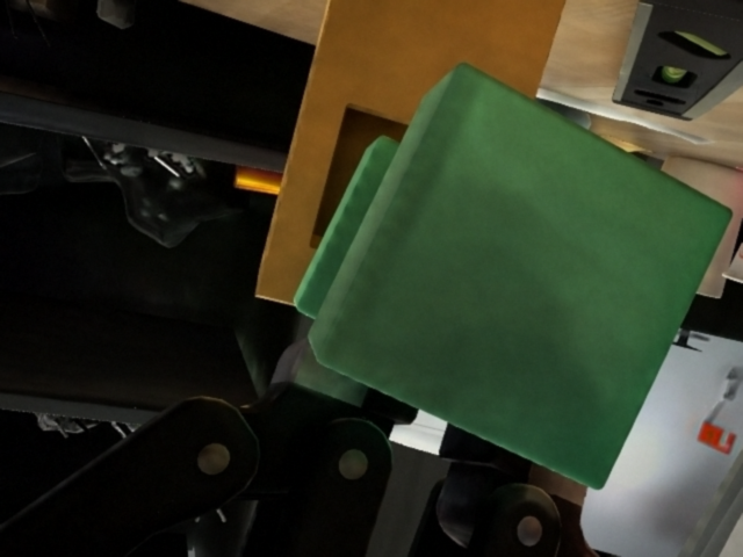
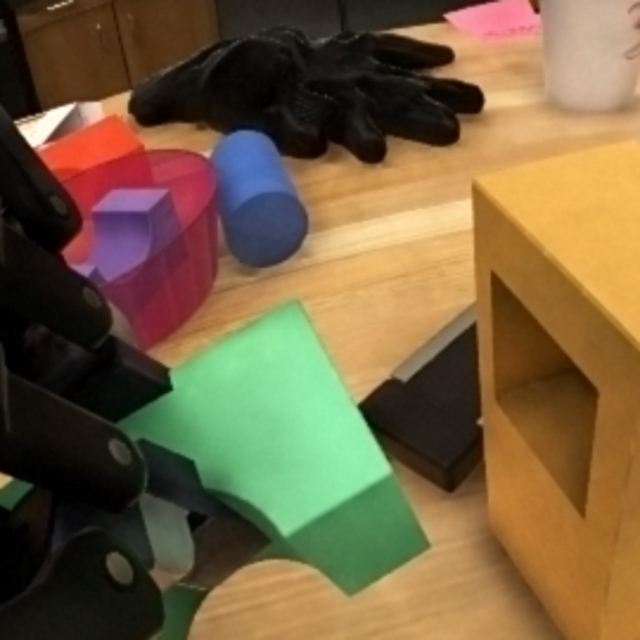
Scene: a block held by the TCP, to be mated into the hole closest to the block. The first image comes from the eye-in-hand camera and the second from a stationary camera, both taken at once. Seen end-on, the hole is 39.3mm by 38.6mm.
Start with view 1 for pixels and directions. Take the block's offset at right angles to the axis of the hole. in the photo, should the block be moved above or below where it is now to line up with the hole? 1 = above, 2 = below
1
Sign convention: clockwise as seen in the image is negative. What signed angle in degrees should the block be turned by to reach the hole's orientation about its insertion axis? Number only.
12
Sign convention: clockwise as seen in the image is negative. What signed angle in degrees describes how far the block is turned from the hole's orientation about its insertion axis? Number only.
-12
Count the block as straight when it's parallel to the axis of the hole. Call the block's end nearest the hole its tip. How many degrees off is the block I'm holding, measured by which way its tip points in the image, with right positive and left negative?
-2°
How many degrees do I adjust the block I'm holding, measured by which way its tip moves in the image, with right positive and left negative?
2°
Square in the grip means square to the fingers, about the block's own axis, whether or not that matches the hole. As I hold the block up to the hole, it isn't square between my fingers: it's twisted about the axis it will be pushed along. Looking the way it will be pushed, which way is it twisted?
Clockwise
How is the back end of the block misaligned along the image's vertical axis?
Tilted up
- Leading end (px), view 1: (407, 261)
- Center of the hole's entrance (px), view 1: (399, 195)
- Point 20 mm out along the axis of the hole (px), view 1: (413, 204)
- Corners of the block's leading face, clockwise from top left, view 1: (367, 145), (517, 224), (445, 373), (291, 301)
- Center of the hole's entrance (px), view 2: (537, 396)
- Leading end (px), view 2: (366, 428)
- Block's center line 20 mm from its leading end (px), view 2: (268, 486)
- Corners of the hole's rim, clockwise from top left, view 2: (490, 267), (599, 391), (584, 521), (494, 400)
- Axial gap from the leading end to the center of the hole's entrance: 35.2 mm
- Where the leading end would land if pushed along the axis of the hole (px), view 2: (541, 357)
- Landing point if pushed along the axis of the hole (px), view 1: (384, 236)
